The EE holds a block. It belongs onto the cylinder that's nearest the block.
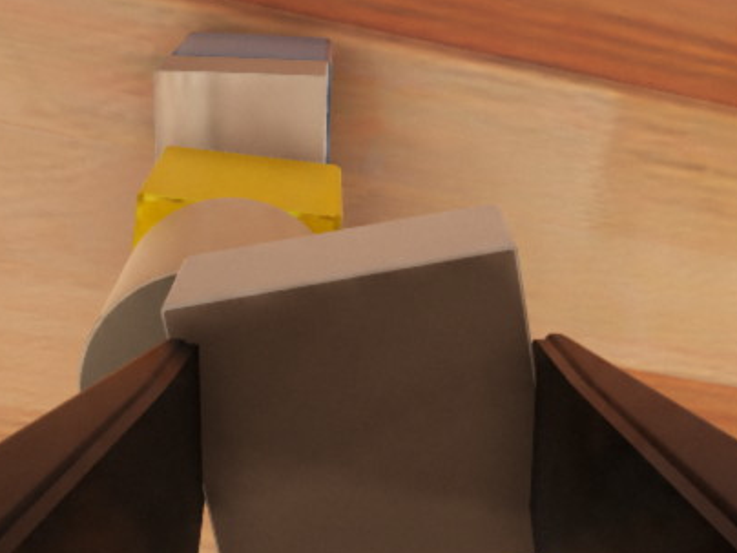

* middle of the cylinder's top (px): [211, 390]
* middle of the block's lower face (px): [369, 370]
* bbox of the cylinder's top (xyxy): [76, 267, 342, 505]
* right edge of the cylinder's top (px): [342, 399]
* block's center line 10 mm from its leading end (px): [370, 416]
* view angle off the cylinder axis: 26 degrees
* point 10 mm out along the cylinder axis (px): [201, 430]
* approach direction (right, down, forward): [-0.11, -0.26, 0.96]
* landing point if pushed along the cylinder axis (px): [363, 287]
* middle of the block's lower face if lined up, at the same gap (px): [186, 492]
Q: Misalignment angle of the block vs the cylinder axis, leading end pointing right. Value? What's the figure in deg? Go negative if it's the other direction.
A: 1
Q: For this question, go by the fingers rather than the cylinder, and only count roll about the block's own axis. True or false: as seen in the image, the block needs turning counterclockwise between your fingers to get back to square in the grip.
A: False
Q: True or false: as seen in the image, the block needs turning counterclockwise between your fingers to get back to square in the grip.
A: False
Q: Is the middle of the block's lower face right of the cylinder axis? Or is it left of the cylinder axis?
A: right
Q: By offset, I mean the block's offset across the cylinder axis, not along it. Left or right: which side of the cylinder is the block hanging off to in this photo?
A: right
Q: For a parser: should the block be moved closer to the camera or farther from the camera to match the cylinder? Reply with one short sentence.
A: It should be moved farther from the camera.
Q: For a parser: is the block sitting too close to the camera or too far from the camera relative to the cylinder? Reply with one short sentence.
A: It is too close to the camera.
